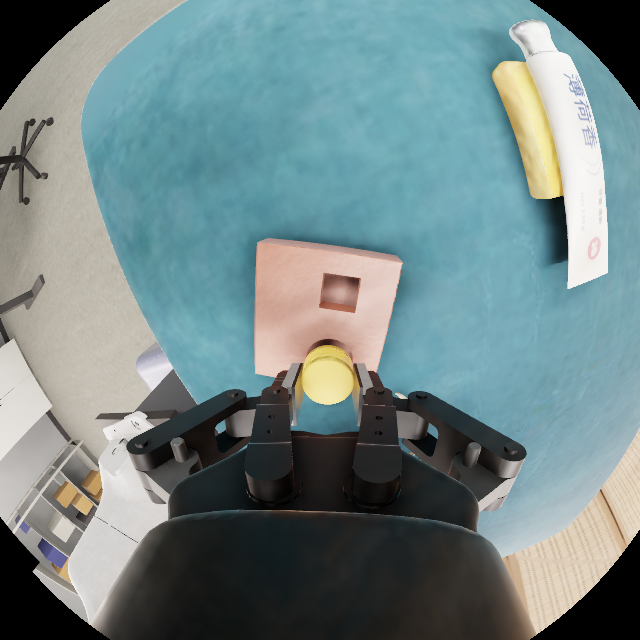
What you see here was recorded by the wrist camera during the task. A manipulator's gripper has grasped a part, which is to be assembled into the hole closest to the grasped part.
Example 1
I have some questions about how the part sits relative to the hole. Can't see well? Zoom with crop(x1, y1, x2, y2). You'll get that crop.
crop(290, 300, 390, 400)
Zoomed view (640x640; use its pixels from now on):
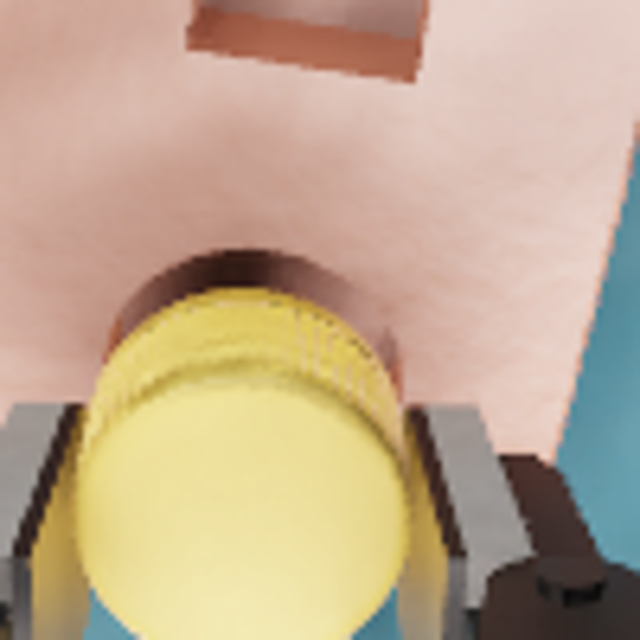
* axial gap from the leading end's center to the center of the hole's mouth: 1.44 cm
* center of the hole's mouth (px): (252, 380)
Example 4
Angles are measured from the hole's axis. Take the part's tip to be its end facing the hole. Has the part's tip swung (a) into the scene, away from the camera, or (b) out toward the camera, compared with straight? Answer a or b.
a
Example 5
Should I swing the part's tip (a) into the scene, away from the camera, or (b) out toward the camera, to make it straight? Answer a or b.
b
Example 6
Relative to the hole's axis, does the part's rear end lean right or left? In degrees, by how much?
right, 2.7°
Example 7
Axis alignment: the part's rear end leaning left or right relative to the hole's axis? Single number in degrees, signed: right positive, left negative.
2.7
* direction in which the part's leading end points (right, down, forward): [0.04, -0.21, 0.98]
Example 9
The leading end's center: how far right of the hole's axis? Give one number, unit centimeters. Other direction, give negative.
0.00
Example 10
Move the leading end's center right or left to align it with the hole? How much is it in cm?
0.00 cm
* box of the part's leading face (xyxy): [87, 289, 401, 577]
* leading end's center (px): (244, 438)
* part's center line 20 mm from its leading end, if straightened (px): (225, 567)
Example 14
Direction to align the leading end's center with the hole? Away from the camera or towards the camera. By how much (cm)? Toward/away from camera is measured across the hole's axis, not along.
away, 0.26 cm
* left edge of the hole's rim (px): (103, 359)
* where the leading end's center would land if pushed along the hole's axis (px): (255, 360)
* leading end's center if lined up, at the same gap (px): (240, 459)
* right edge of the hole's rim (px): (401, 401)
